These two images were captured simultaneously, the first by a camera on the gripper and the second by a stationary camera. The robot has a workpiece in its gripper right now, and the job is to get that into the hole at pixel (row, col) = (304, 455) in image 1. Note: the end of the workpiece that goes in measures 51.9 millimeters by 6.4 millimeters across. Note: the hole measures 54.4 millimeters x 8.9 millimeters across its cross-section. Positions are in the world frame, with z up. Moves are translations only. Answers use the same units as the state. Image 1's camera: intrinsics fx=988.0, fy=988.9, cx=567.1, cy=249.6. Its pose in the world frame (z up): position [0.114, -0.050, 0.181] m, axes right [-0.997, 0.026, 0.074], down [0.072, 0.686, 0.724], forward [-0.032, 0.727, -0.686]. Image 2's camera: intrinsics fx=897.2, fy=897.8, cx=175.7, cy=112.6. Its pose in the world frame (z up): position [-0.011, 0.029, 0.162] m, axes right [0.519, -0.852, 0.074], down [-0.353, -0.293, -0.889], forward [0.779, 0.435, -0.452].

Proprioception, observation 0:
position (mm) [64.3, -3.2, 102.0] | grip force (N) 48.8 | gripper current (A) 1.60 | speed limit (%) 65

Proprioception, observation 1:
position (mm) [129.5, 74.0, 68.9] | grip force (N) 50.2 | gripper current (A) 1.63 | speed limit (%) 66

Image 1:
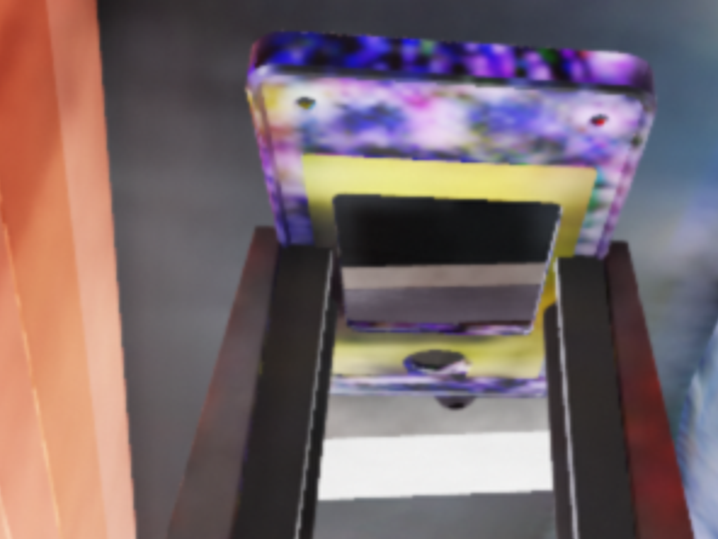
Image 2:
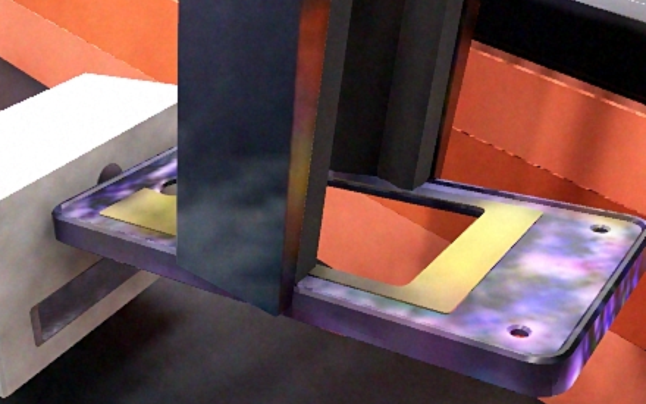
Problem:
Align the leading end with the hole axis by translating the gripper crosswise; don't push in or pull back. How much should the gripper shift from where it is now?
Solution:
[-4.4, -3.9, -19.4]
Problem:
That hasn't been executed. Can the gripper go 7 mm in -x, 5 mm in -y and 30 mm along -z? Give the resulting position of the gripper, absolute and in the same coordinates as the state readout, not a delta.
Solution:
[122.5, 69.0, 38.9]
